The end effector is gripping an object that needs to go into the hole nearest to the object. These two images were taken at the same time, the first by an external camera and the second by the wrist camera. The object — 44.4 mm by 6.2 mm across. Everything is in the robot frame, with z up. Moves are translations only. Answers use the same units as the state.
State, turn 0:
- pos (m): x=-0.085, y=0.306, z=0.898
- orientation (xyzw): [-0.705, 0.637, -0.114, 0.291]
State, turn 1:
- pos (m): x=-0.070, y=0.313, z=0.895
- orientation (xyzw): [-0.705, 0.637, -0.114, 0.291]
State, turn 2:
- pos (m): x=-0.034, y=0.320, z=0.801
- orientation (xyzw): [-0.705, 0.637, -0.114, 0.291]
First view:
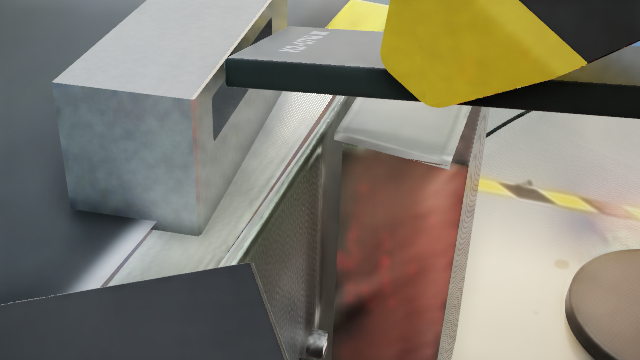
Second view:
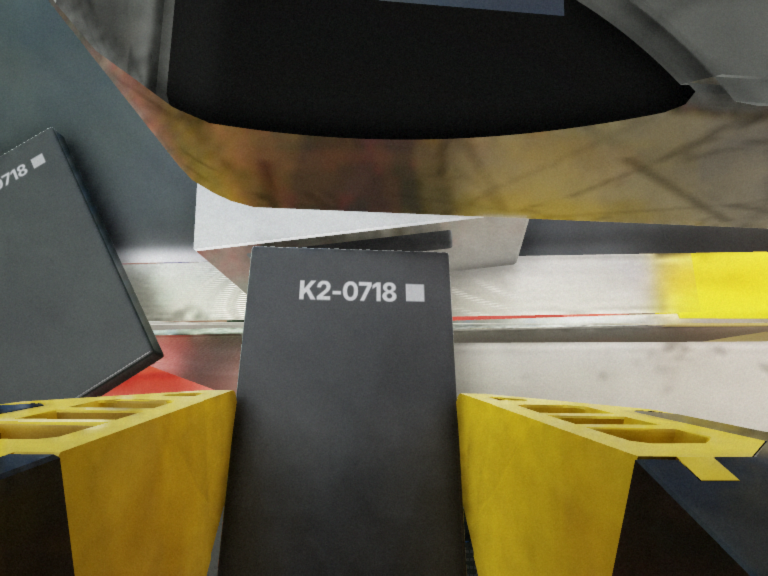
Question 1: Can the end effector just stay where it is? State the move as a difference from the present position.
x=0.000, y=0.000, z=0.000
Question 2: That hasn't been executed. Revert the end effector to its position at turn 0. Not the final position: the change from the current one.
x=-0.051, y=-0.014, z=0.097
